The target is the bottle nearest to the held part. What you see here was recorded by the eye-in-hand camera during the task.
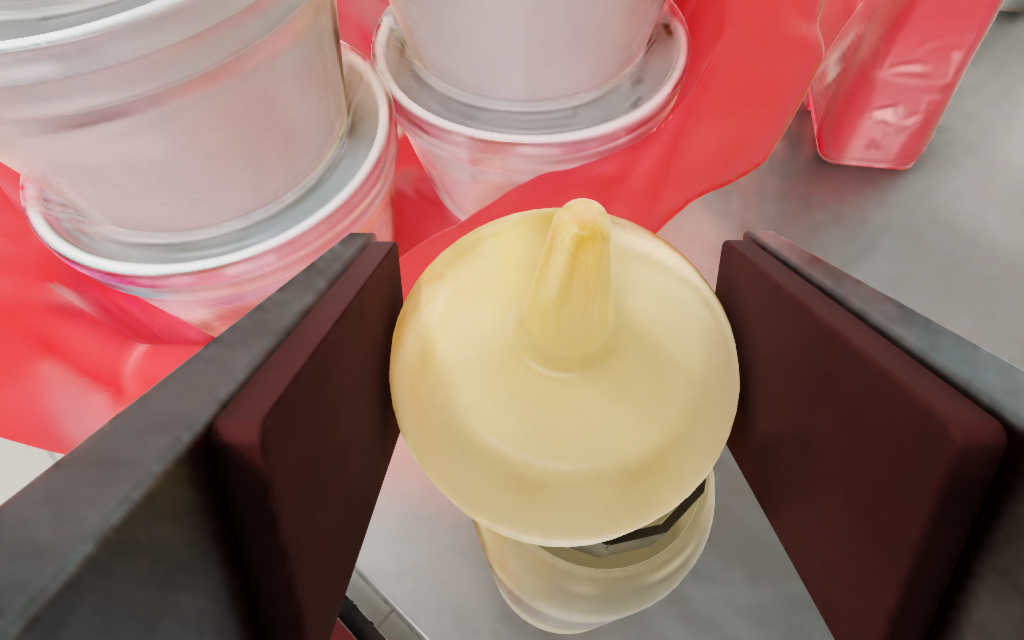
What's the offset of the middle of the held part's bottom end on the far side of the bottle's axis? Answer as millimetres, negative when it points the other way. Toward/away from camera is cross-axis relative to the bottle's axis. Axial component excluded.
-3.2

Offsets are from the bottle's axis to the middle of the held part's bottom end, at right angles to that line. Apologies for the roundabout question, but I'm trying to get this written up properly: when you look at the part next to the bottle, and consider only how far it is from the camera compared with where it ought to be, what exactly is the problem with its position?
It's too close to the camera

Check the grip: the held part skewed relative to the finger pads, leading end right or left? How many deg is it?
Right, 1°

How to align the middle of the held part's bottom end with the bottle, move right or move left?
Right

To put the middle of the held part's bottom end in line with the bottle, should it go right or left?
Right

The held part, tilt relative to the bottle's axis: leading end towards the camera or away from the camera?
Away

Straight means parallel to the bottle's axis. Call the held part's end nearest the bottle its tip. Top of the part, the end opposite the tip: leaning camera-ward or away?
Camera-ward

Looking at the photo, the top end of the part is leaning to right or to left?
right
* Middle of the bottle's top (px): [605, 433]
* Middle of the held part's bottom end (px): [557, 385]
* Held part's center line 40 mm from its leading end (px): [582, 223]
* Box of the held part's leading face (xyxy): [407, 256, 709, 547]
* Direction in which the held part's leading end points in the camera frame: [0.03, 0.41, 0.91]
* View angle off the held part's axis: 18°
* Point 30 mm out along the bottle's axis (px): [632, 354]

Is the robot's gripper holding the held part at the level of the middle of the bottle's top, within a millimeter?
No
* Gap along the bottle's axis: 21.9 mm
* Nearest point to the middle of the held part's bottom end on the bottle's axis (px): [623, 380]
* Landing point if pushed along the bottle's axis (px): [551, 437]
